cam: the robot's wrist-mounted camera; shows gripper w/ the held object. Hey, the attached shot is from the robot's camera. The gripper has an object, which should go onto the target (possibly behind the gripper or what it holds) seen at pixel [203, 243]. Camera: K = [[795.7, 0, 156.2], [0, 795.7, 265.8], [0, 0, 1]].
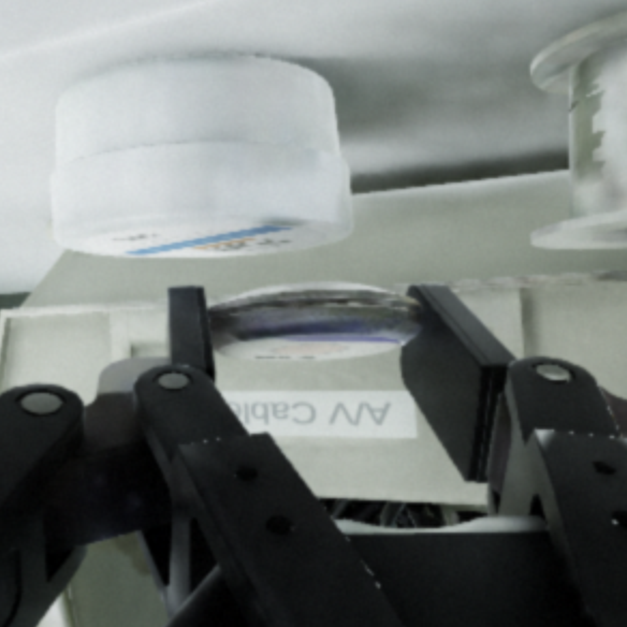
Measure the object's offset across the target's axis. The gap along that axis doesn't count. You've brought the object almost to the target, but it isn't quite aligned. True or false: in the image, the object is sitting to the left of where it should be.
False

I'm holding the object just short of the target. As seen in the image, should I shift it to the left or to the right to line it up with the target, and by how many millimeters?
To the left, 19 mm

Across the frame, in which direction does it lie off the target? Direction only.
right

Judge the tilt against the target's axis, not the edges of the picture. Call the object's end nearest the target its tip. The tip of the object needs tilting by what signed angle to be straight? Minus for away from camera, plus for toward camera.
+8°

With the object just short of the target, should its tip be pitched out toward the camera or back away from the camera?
Out toward the camera
